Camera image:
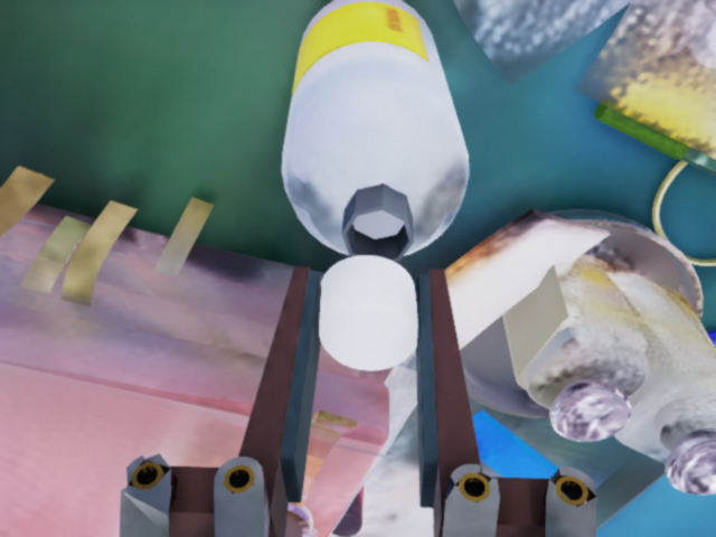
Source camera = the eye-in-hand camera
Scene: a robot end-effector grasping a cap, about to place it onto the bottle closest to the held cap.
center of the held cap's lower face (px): [367, 291]
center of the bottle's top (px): [377, 237]
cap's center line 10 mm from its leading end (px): [366, 315]
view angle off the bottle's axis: 33°
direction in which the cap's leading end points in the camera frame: [0.04, -0.66, 0.75]
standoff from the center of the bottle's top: 0.0248 m
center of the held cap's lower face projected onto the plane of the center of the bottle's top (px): [370, 244]
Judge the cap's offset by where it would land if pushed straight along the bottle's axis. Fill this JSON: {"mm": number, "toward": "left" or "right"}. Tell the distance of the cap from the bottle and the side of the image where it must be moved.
{"mm": 2.2, "toward": "right"}
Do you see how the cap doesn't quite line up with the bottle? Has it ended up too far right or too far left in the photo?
It's ended up too far left.
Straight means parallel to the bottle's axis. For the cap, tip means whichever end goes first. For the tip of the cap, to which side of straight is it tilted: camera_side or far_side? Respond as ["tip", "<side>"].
["tip", "camera_side"]
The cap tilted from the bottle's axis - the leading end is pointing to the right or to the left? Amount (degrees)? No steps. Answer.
1° left
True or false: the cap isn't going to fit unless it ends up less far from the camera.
True
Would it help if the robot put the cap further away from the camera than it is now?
No
